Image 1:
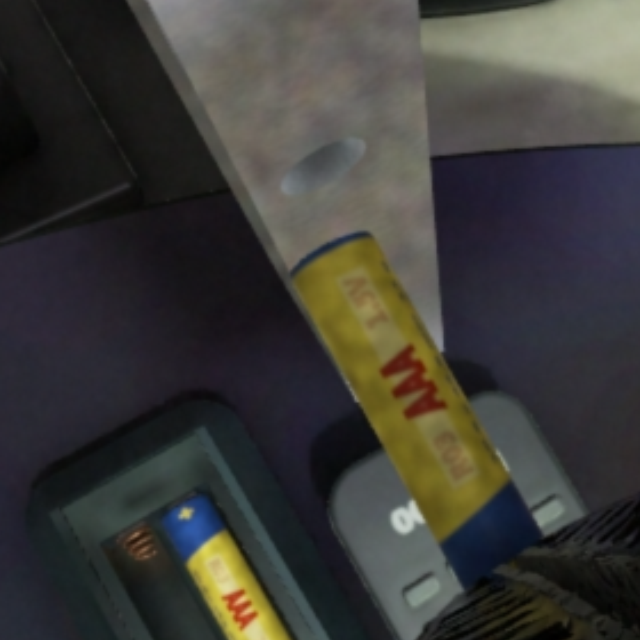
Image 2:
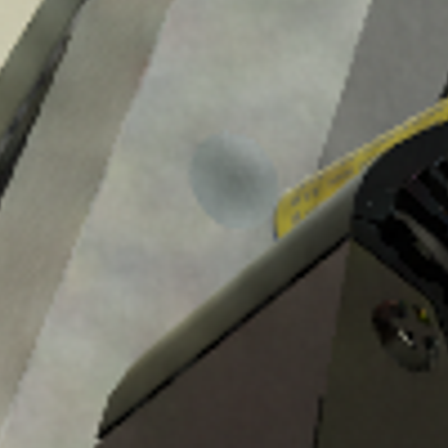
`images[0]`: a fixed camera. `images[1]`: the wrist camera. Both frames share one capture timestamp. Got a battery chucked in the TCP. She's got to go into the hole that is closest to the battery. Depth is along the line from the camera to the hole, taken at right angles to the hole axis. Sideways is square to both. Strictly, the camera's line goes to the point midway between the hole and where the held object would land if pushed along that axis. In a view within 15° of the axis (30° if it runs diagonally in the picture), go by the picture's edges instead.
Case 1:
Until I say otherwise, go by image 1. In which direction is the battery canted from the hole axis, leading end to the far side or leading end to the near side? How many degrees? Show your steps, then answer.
If it were straight, the battery would be seen about 72° from end-on
It's seen about 76° from end-on
Its back end leans 76 - 72 = 4° to the far side, so its leading end points to the near side
Answer: Near side, 4 degrees
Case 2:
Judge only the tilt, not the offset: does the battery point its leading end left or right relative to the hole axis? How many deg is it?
Right, 2 degrees
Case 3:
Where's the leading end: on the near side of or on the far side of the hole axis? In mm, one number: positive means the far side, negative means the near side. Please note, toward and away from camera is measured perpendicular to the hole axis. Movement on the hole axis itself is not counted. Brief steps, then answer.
Image 1: leading end at (329,252), hole at (324,167)
Image 2: leading end at (308,232), hole at (234,180)
Let g be the gap along the axis, d the offset away from image 1's camera, and s the offset to the right in image 1
s ≈ -4.7 mm
In image 1 it looks 8.5 mm out along the axis: 0.93 g + 0.37 d + 0.01 s = 8.5
In image 2 it looks 8.8 mm across the axis (down is positive): -0.65 d - 0.76 s = 8.8
Solving: g = 12.4 mm, d = -8.0 mm
Answer: -8.0
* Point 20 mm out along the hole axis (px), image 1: (408,301)
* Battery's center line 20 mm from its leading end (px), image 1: (415,405)
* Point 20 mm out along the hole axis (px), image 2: (325,129)
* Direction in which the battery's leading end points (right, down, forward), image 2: [-0.59, 0.36, 0.72]
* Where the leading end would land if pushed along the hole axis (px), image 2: (253,258)
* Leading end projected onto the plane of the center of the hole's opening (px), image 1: (275,164)
